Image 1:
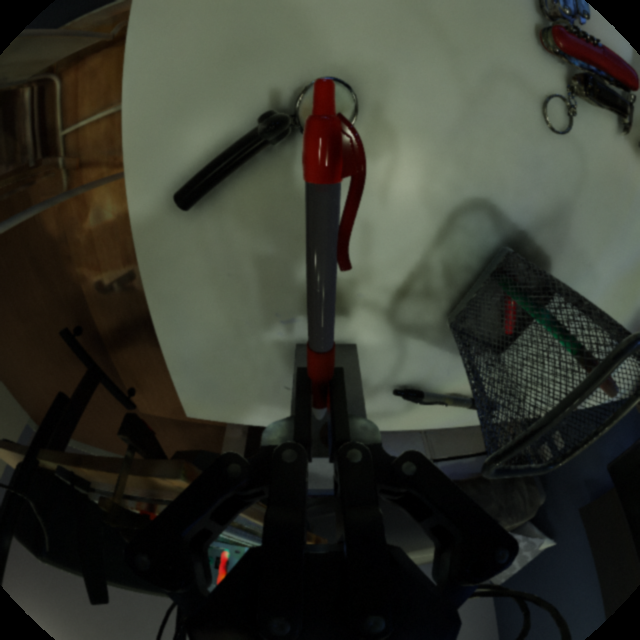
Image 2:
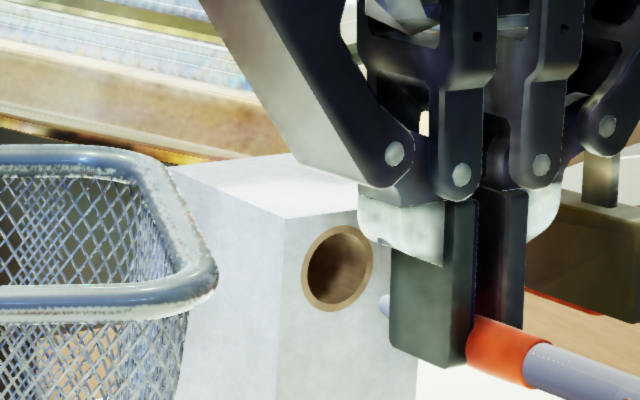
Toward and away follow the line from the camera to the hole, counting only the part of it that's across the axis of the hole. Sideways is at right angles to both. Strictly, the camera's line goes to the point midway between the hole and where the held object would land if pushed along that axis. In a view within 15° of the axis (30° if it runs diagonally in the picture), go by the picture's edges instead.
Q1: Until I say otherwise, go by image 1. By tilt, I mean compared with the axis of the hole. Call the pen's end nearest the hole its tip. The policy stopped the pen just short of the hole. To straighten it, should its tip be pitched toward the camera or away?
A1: Its tip should be pitched toward the camera.

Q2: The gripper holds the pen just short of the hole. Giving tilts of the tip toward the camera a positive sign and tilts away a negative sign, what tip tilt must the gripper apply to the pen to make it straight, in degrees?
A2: +2.3°

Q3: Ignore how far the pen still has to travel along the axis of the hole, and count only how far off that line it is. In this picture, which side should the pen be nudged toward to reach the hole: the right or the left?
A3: It should be nudged toward the right.

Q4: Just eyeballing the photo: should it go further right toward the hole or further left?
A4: It should go further right.

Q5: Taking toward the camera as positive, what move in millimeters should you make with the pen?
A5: 7 mm

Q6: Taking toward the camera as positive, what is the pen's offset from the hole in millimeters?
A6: -7 mm

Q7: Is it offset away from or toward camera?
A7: Away
